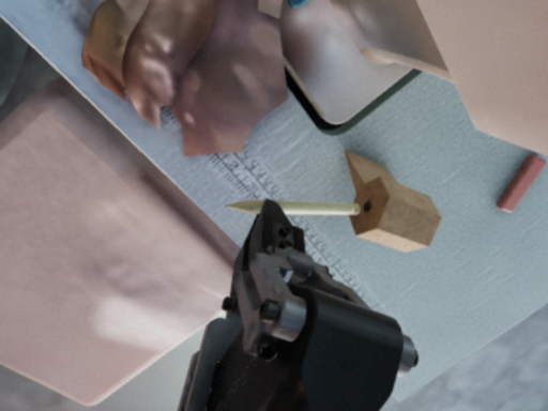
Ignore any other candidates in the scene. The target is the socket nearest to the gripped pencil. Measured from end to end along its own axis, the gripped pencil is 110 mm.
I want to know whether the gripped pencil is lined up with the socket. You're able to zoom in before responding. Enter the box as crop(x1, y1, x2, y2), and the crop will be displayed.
crop(300, 140, 410, 250)
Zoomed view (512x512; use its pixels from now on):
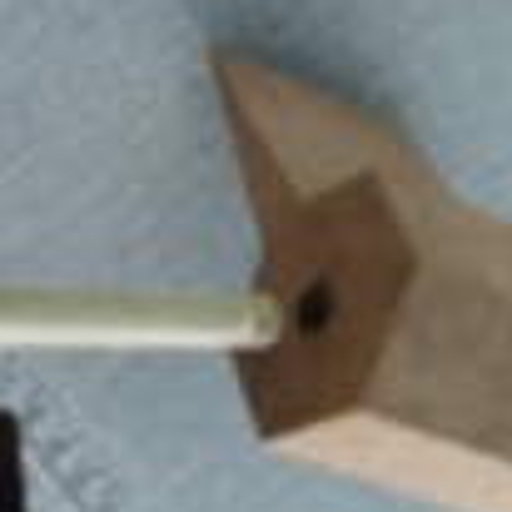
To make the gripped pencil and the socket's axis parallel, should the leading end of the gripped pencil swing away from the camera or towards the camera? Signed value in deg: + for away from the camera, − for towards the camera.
-25
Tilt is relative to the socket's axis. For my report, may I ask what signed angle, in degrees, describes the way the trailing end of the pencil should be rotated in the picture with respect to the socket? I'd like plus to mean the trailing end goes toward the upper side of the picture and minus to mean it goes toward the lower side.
+10°
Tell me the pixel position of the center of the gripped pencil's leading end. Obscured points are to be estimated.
[261, 320]
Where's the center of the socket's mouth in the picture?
[315, 306]
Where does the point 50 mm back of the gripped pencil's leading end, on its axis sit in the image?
[37, 314]
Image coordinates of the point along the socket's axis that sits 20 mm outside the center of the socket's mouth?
[205, 265]
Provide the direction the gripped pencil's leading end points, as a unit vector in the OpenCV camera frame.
[0.72, 0.02, 0.70]
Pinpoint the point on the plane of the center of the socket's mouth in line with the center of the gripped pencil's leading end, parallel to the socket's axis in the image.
[305, 335]
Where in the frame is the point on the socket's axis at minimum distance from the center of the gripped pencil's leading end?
[271, 289]
